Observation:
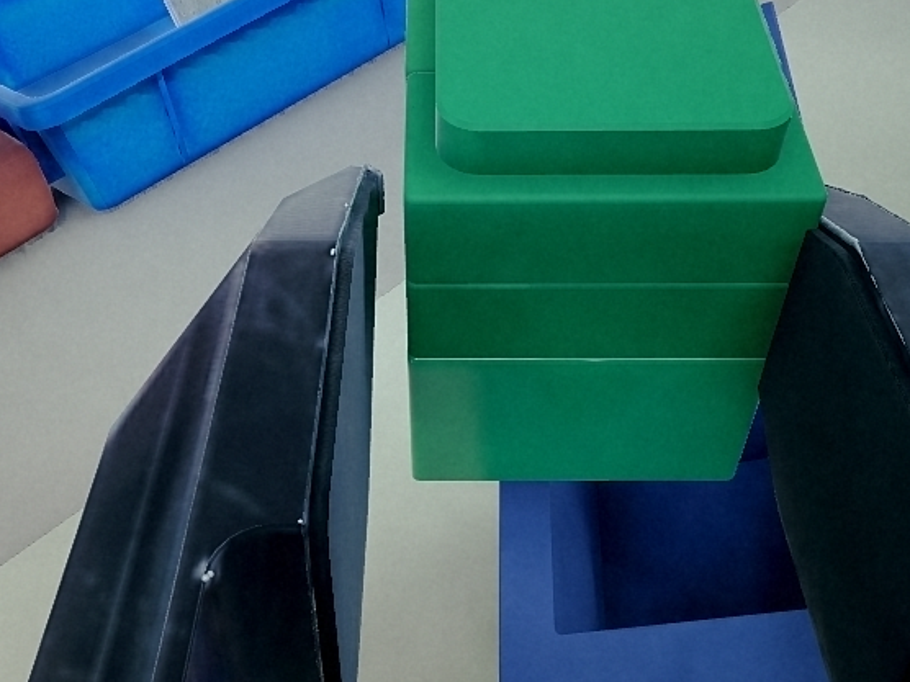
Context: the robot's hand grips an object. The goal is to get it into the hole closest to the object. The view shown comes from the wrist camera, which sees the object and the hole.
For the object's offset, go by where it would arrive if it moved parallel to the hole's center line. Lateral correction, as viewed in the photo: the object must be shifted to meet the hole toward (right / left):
Right

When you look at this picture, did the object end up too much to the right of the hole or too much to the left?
left

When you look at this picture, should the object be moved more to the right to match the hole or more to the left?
right

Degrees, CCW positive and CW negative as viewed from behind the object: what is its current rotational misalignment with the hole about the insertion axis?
3.1°

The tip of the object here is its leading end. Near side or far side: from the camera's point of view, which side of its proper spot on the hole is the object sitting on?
Far side

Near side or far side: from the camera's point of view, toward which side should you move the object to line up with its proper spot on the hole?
Near side

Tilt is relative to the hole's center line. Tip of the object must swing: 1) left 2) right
2

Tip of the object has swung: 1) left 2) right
1
